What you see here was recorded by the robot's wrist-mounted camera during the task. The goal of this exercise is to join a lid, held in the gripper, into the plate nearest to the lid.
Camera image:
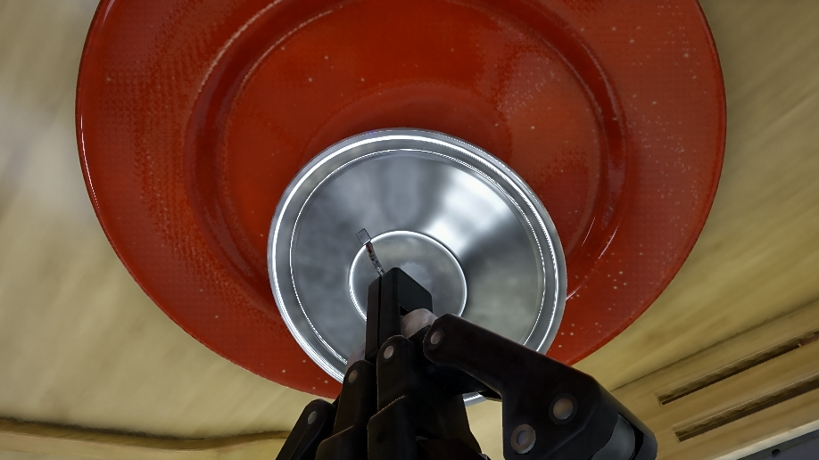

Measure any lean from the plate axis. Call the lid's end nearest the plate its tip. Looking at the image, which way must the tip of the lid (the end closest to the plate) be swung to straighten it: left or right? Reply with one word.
left
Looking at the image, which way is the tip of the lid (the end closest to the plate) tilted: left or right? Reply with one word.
right
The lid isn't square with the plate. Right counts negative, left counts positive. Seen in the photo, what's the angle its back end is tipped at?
14°
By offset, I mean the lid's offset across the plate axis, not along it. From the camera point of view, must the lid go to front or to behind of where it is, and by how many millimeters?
To front, 13 mm
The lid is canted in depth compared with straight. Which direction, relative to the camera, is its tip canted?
Away from the camera
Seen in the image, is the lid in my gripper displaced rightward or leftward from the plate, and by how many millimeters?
Leftward, 3 mm
